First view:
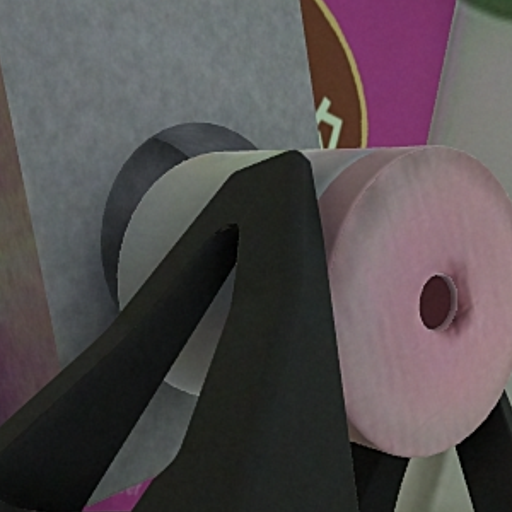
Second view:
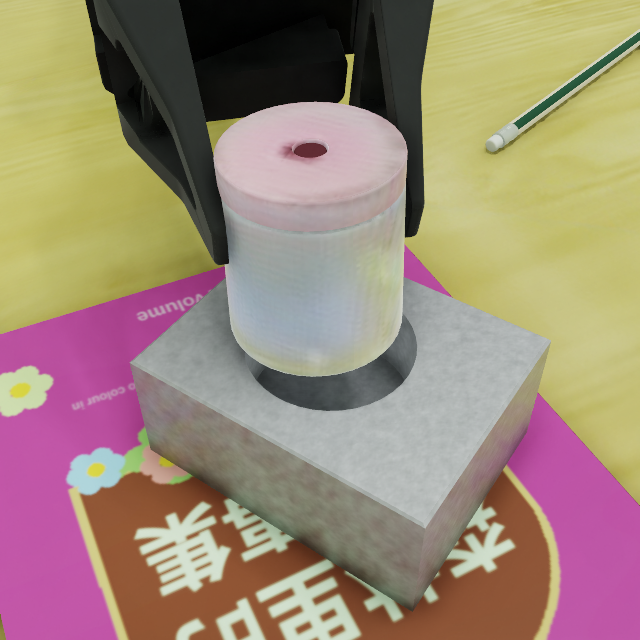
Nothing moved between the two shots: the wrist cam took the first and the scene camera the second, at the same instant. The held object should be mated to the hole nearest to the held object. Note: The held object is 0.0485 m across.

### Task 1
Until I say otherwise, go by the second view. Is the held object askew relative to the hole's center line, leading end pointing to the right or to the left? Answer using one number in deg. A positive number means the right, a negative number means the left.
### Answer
+1
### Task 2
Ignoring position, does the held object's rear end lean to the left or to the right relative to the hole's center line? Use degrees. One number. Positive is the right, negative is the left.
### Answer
-1
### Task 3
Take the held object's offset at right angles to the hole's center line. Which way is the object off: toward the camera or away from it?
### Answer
Away from the camera, 4.9 mm.
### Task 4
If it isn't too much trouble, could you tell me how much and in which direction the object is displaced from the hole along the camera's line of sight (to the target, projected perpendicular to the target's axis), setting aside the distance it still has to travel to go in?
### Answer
4.9 mm away from the camera
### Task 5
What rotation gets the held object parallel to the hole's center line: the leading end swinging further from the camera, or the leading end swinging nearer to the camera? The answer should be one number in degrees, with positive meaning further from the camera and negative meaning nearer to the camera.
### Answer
+3
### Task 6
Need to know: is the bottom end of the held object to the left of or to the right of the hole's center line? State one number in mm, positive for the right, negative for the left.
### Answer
-4.0
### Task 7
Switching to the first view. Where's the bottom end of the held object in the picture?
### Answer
(220, 274)
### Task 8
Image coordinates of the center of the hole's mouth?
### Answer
(206, 242)
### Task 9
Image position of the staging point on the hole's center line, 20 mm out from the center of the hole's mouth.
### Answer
(269, 242)
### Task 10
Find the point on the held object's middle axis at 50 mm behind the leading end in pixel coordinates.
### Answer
(411, 299)
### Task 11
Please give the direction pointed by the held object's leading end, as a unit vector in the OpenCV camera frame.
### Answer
[-0.61, -0.07, 0.79]
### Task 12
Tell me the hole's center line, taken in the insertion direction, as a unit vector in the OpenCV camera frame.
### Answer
[-0.63, -0.02, 0.78]
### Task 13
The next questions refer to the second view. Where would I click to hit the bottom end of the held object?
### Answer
(316, 317)
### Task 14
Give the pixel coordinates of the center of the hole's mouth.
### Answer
(330, 343)
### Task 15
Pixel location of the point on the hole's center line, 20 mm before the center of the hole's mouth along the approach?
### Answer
(330, 292)
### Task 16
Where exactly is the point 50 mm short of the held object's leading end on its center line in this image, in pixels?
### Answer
(310, 166)
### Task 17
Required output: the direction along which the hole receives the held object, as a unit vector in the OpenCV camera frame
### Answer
[0.01, 0.71, 0.71]
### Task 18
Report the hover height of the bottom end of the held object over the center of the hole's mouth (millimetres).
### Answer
5.4 mm
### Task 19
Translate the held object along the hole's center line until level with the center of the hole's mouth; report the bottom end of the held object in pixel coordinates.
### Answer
(316, 331)
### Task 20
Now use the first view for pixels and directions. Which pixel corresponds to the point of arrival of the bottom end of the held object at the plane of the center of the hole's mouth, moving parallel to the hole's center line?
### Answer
(204, 273)
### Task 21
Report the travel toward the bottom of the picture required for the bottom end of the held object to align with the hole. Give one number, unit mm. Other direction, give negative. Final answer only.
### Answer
-6.3
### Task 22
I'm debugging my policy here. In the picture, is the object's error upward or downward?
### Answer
Downward
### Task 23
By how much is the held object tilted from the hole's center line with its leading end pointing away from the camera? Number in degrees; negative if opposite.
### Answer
+1
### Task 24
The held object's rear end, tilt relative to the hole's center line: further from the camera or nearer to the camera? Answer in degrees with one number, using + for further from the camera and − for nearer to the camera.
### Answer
-1
